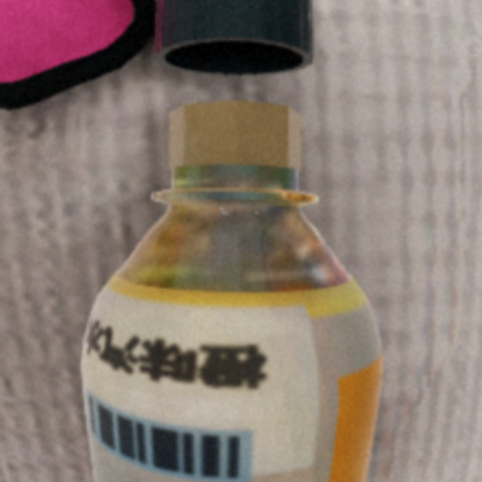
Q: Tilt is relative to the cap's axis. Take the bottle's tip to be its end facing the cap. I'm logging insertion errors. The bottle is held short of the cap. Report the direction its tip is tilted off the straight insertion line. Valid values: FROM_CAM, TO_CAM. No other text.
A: FROM_CAM
